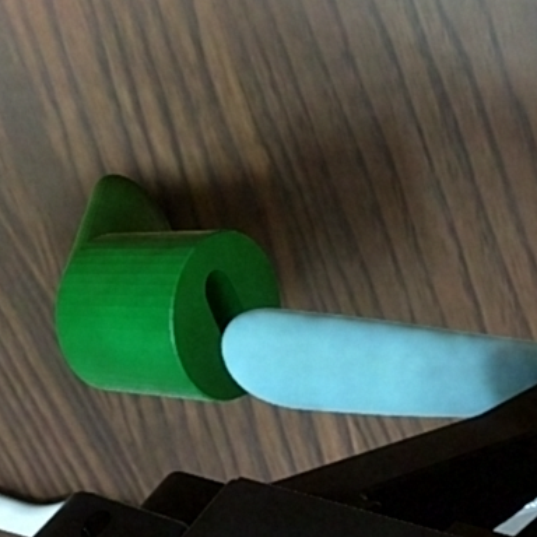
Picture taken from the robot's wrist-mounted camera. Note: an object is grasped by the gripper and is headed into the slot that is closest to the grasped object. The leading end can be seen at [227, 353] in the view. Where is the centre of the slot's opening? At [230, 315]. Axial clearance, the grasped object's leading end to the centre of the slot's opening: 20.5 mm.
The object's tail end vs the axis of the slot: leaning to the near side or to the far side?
far side

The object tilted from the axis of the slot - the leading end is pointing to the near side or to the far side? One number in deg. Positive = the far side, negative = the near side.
-6.9

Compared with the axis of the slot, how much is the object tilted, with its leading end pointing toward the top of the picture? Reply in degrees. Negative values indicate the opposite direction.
1.2

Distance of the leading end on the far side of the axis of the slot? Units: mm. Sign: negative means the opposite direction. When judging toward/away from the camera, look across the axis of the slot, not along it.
-24.6

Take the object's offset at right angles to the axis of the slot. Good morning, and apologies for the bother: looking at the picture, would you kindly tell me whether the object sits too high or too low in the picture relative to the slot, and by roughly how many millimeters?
Too low, by 8.0 mm

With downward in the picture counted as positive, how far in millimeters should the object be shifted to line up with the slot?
-8.0 mm
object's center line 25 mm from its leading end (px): [341, 364]
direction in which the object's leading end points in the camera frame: [-0.82, 0.00, 0.57]
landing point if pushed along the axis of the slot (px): [152, 348]
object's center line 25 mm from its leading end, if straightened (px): [333, 361]
